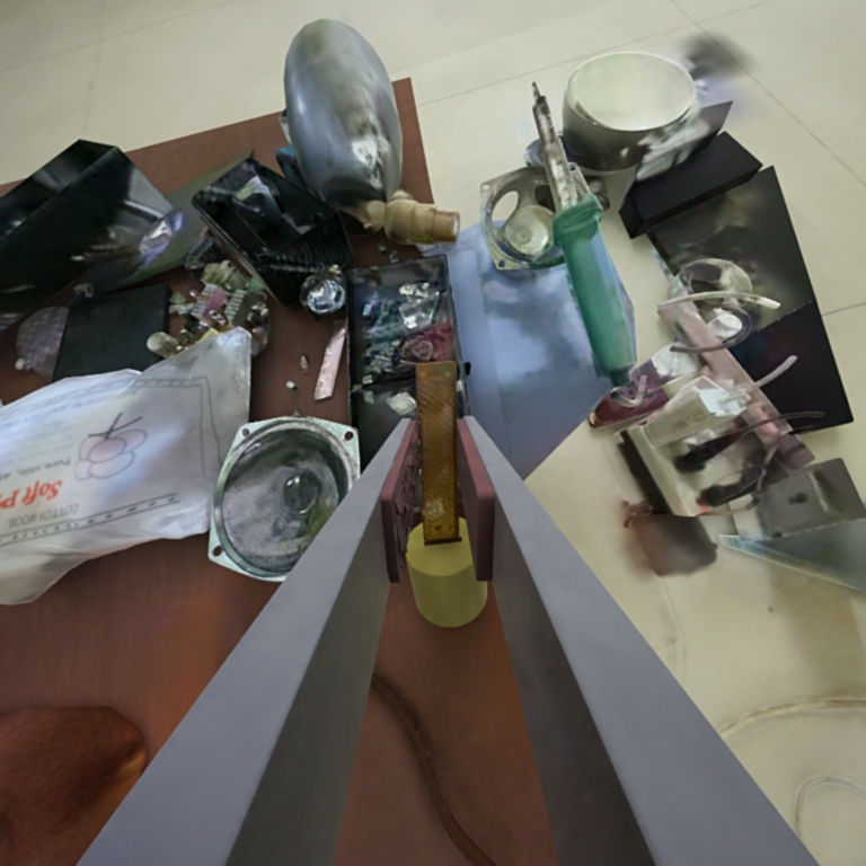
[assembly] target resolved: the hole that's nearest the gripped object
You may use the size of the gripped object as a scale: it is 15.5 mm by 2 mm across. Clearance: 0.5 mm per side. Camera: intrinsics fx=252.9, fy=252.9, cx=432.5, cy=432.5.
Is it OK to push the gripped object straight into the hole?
Not yet. Tilt the gripped object's tail end 5.8 deg left and 2.6 deg closer to the camera, pivoting on its leading end. Shift the gripped object 0.7 mm right. Then push it straight in.

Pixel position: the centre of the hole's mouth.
(443, 541)

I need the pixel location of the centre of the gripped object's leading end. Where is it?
(441, 538)

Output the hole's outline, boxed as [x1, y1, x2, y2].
[423, 536, 462, 546]

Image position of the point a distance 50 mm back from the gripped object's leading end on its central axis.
(436, 426)

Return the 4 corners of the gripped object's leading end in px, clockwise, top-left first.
(423, 537), (458, 536), (458, 540), (423, 540)

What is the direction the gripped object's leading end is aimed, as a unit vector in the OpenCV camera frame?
[0.04, 0.96, 0.29]

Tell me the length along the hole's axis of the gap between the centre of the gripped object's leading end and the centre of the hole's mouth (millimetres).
1.2 mm

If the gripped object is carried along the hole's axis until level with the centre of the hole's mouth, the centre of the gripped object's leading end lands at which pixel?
(441, 541)

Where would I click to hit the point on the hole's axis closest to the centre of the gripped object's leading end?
(442, 539)

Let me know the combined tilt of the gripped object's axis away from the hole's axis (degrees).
6.4 deg
